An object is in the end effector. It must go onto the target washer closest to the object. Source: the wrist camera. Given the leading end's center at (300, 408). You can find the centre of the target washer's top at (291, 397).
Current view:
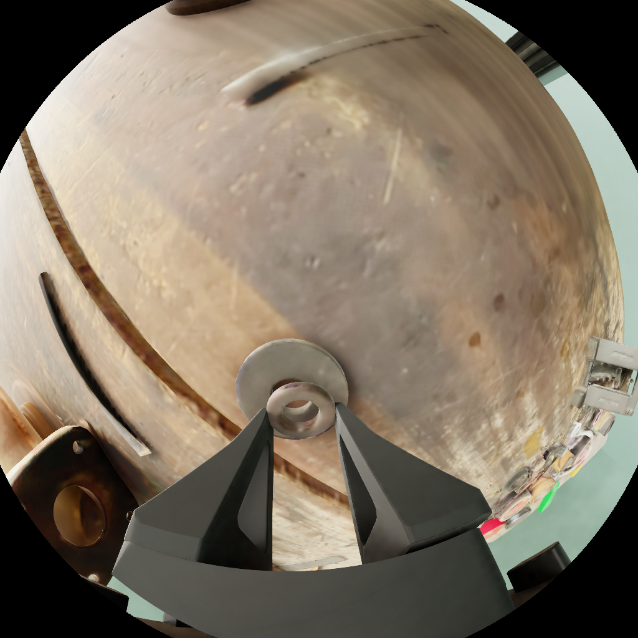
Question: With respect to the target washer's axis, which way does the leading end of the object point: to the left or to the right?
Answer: Left
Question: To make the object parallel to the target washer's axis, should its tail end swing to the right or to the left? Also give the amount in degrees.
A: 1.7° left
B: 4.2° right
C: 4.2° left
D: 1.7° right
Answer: C
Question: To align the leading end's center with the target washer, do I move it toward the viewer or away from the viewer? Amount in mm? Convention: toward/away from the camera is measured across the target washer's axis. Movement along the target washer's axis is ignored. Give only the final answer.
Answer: Toward, 0.4 mm
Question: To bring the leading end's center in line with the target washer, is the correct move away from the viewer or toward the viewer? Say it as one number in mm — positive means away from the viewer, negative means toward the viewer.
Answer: -0.4
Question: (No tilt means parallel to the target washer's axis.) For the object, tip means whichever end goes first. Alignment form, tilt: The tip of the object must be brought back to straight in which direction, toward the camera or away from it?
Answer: The tip must be brought back 6.0° away from the camera.
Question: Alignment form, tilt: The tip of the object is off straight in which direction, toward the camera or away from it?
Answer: The tip is off straight by 6.0° toward the camera.
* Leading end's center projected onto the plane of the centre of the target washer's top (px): (301, 399)
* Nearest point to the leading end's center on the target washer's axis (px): (290, 407)
